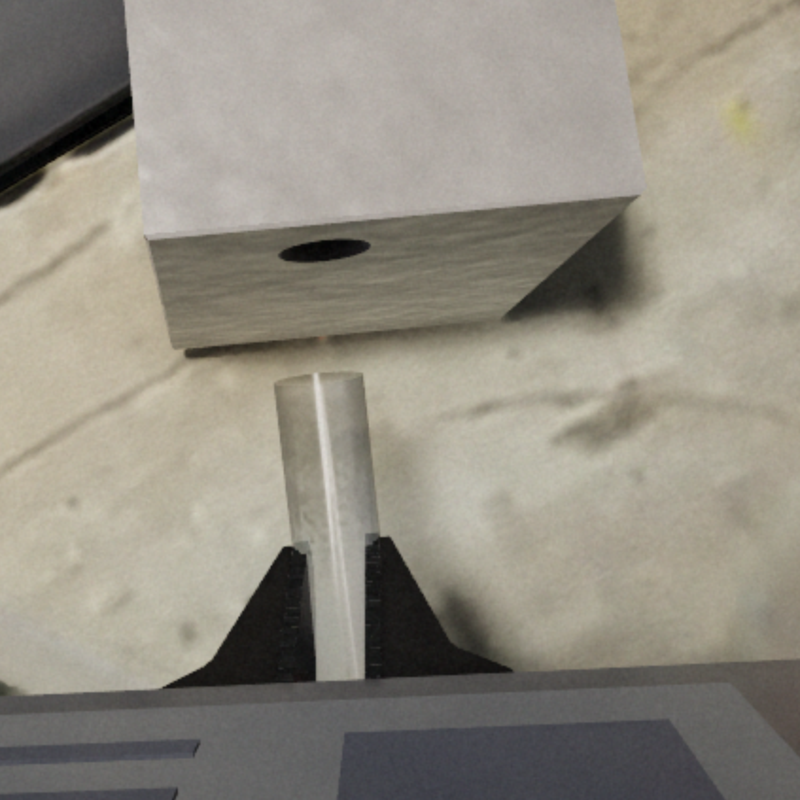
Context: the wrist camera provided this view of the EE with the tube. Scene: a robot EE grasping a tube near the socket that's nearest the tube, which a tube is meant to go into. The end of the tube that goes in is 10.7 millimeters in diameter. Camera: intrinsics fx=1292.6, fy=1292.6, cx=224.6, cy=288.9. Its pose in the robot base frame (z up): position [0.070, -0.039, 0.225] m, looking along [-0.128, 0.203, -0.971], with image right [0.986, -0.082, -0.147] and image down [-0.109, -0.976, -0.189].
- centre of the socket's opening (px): [324, 251]
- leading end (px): [318, 379]
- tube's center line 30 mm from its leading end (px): [346, 637]
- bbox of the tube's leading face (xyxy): [273, 371, 363, 386]
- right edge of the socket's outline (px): [371, 245]
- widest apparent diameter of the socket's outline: 93 px
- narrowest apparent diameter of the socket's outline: 21 px
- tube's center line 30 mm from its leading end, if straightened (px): [346, 637]
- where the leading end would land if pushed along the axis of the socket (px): [303, 250]
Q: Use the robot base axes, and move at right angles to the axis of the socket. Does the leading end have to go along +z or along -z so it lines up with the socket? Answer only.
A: -z
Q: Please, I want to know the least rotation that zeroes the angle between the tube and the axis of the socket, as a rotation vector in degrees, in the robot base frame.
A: [0, 0, 0]
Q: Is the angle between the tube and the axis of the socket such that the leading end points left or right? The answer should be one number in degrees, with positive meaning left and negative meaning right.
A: 0
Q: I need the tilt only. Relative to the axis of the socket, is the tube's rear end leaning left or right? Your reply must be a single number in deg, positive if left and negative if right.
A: 0
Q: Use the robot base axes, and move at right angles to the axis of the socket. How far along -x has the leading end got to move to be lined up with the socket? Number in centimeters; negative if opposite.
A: -0.2
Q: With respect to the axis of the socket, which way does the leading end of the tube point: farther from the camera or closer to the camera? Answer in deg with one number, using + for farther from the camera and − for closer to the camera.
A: 0
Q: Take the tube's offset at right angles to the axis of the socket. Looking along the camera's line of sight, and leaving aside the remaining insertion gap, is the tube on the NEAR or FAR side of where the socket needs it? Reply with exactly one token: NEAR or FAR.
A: NEAR
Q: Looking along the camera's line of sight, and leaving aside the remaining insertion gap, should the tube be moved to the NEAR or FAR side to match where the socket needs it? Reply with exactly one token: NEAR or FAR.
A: FAR
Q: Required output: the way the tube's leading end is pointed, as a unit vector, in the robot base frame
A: [-0.01, 1.00, 0.00]
